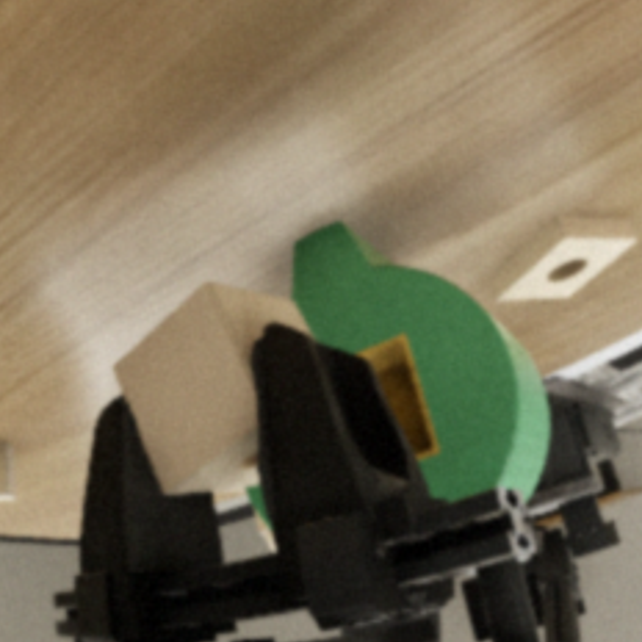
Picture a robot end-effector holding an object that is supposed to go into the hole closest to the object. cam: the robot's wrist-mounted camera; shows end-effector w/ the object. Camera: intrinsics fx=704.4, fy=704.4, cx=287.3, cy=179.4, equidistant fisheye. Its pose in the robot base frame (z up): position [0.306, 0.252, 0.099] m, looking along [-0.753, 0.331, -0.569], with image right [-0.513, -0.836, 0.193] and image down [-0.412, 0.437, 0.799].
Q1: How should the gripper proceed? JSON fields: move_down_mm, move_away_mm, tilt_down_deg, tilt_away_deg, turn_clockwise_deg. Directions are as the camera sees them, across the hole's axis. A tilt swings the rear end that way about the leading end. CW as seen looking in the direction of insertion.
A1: {"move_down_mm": -1.8, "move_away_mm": -1.4, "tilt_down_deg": -9, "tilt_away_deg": -1, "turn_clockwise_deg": 13}

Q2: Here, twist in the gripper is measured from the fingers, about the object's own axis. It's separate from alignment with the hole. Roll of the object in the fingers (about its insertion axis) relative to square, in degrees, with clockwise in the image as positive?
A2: -14°

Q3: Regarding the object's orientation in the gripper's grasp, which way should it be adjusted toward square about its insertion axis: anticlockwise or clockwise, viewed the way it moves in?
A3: Clockwise

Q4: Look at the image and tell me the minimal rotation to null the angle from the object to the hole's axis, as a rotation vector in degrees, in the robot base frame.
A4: [0, 7, -6]

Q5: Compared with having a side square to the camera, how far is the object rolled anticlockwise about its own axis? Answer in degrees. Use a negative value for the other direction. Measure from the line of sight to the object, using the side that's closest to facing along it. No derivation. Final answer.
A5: 34

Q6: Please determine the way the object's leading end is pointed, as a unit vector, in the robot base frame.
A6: [-0.99, -0.10, -0.12]

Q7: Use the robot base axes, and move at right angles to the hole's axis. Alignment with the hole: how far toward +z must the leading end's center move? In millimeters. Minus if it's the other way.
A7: -1
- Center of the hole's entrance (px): (362, 414)
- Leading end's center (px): (275, 395)
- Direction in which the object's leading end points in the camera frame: [0.57, 0.26, 0.78]
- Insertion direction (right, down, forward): [0.51, 0.41, 0.75]
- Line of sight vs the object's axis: 36°
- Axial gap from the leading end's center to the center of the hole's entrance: 40 mm
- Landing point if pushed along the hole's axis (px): (356, 419)
